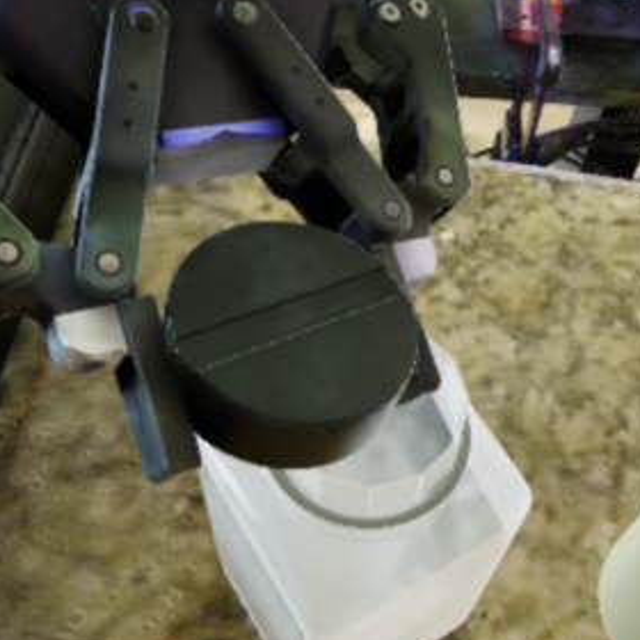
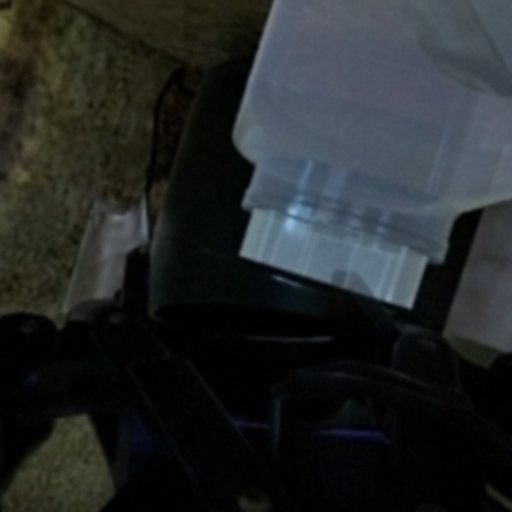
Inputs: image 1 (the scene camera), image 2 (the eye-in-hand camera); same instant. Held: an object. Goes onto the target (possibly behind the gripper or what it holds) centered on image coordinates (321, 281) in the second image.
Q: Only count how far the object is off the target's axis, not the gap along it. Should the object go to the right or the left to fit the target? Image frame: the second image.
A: It should go to the right.

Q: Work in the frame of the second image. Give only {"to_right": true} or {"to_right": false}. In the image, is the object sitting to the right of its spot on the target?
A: {"to_right": false}

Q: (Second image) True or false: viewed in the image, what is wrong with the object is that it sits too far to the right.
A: False

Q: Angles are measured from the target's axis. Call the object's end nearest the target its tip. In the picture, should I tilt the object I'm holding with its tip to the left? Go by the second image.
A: No

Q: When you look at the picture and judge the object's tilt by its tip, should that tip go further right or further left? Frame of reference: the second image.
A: The tip should go further right.

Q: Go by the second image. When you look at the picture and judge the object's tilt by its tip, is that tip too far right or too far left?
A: The tip is too far left.

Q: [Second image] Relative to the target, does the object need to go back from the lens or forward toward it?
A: Back from the lens, 14.7 mm.

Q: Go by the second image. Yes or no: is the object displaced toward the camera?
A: Yes

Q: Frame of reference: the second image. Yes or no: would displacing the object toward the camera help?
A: No
